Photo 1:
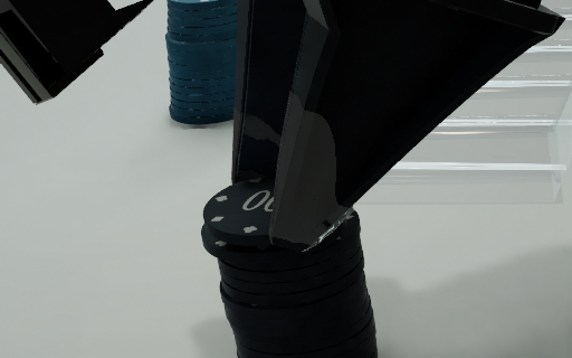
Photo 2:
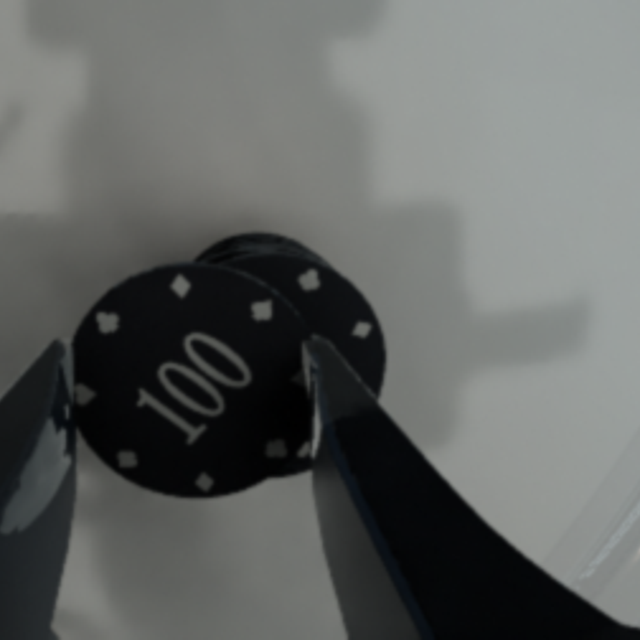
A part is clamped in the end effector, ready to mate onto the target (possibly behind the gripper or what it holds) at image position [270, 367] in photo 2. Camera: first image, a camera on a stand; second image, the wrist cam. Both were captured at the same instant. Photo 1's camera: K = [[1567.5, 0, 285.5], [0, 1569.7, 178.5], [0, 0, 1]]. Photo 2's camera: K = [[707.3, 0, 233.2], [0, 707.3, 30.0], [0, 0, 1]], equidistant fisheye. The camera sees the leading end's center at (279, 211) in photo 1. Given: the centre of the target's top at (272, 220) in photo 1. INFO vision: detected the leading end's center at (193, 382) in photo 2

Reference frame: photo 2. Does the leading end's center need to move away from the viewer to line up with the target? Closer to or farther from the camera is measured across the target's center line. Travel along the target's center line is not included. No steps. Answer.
Yes
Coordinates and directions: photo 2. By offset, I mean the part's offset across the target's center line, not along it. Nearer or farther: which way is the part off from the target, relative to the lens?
Nearer
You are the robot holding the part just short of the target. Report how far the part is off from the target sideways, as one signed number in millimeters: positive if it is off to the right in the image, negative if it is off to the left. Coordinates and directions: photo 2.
-12 mm
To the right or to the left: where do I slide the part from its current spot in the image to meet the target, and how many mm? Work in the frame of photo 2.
To the right, 12 mm
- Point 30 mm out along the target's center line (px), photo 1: (255, 114)
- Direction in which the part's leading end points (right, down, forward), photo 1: [0.16, 0.91, 0.39]
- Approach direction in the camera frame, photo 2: [-0.02, 0.14, 0.99]
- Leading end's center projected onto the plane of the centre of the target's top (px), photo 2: (195, 367)
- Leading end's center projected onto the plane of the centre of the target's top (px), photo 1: (283, 237)
